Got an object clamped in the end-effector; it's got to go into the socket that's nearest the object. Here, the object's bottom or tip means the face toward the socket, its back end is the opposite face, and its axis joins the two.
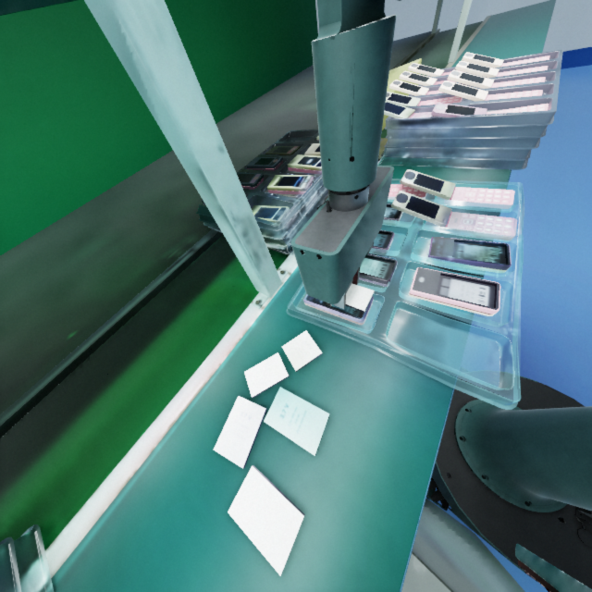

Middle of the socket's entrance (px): [345, 300]
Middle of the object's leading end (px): [348, 294]
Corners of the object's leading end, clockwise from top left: [335, 279], [374, 292], [364, 312], [324, 297]
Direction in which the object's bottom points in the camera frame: [0.20, 0.58, 0.79]
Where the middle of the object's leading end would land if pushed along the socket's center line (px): [348, 297]
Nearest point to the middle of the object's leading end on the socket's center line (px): [345, 297]
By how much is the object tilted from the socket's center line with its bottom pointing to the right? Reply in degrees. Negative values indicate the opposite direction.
-2
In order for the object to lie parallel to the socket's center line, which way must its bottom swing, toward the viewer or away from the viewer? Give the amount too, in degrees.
Away, 1°
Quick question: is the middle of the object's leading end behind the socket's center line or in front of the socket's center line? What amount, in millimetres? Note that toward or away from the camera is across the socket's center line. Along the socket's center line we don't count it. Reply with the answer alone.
Behind, 4 mm
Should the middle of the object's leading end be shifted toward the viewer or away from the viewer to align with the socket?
Toward
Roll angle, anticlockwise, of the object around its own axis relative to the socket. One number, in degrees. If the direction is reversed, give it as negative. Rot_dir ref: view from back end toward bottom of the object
-2
